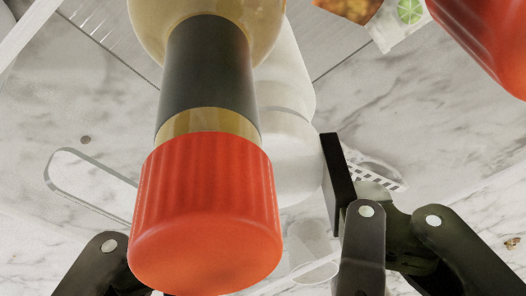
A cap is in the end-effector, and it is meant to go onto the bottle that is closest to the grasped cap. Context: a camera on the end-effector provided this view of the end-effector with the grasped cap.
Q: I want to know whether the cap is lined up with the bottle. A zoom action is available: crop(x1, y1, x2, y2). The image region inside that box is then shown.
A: crop(200, 50, 370, 220)
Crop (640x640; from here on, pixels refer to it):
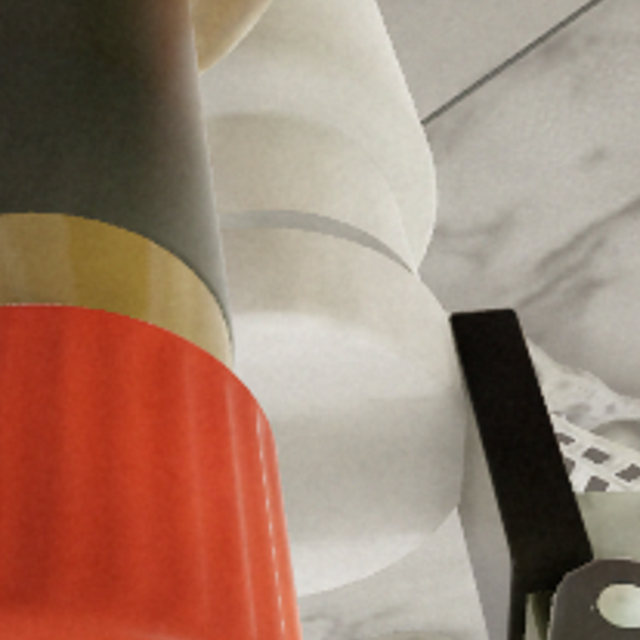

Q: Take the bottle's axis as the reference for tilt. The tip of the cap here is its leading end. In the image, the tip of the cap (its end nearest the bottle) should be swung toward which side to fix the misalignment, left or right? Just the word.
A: left

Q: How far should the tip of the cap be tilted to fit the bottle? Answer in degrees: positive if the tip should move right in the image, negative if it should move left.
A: -4°

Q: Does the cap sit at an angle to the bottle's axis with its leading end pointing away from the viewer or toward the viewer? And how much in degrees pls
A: 1 degree toward
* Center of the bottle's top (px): (253,353)
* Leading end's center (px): (249,384)
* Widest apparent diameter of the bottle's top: 363 px
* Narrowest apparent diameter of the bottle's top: 259 px
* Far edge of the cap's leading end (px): (272,512)
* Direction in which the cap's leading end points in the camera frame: [-0.05, -0.71, 0.70]
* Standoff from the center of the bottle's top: 3 mm
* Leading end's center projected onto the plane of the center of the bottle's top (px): (246,365)
